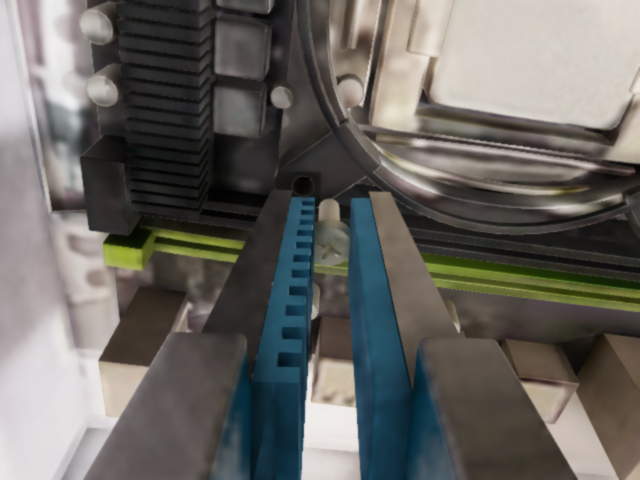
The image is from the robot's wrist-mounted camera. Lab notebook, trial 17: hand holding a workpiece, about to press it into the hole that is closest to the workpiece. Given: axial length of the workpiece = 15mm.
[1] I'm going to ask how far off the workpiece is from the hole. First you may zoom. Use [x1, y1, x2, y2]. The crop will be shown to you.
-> [270, 150, 400, 280]
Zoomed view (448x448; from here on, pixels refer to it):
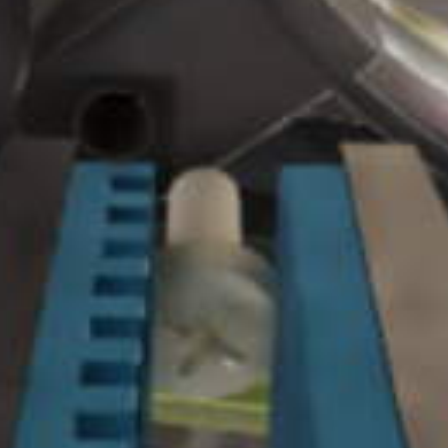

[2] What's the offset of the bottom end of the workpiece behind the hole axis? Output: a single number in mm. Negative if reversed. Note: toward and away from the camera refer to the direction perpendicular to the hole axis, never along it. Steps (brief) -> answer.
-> Leading end at [203, 195], hole at [114, 124]
Gap along the axis ≈ 4.6 mm
Pushed straight in, it lands at [205, 157]
Its miss has a component of 25.3 px away from the viewer
Scale that way ≈ 15.19 px/mm
Offset = 25.3 / 15.19 = 1.7 mm
Answer: 1.7

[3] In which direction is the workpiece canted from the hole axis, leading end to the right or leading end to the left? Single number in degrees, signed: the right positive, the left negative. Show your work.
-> Leading end at [203, 195]
10 mm back along its center line: [204, 286]
If it were straight, that would be at [200, 288]
The difference has a component of 3.7 px to the right
At about 19.24 px/mm, that's 3.7 / 19.24 = 0.2 mm
Its rear end leans asin(0.2 / 10) = 1° that way, so its leading end points to the left
Answer: -1

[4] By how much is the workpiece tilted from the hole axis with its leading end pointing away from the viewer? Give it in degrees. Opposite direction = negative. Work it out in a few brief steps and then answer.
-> If it were straight, the workpiece would be seen about 29° from end-on
It's seen about 28° from end-on
Its rear end leans 29 - 28 = 1° toward the viewer, so its leading end points away from the viewer
Answer: 1
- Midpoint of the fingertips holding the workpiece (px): [204, 305]
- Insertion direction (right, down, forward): [0.03, -0.54, 0.84]
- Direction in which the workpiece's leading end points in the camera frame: [0.01, -0.53, 0.85]
